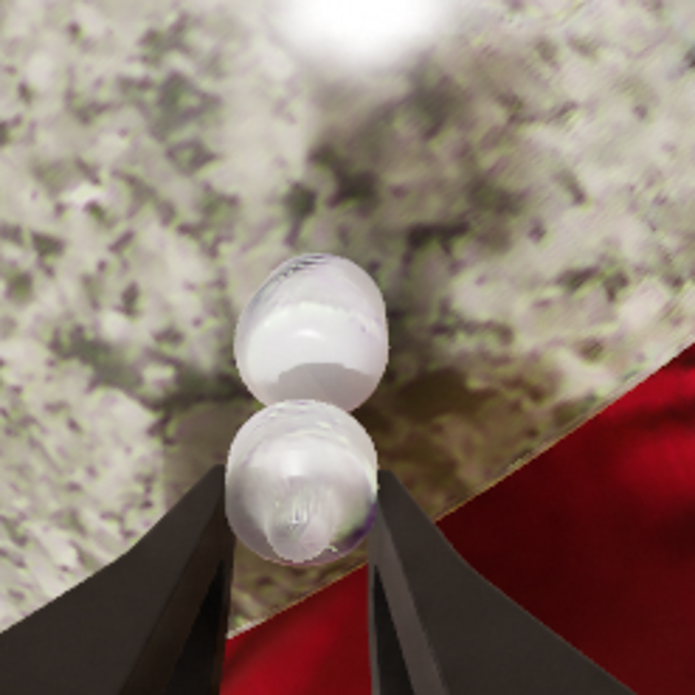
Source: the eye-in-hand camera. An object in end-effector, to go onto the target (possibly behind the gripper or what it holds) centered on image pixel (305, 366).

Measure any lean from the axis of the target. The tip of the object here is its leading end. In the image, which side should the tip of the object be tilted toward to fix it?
Right
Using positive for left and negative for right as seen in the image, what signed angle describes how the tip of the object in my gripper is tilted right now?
5°
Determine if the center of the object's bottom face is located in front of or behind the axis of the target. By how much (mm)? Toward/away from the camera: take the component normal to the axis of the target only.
behind, 6 mm
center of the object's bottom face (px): (303, 462)
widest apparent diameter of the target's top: 95 px
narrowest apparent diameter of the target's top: 86 px
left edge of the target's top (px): (259, 354)
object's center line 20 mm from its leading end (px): (298, 536)
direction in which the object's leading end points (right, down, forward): [0.01, -0.25, 0.97]
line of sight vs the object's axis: 30°
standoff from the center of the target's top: 22 mm
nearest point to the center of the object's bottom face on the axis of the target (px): (288, 421)
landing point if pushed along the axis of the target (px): (317, 402)
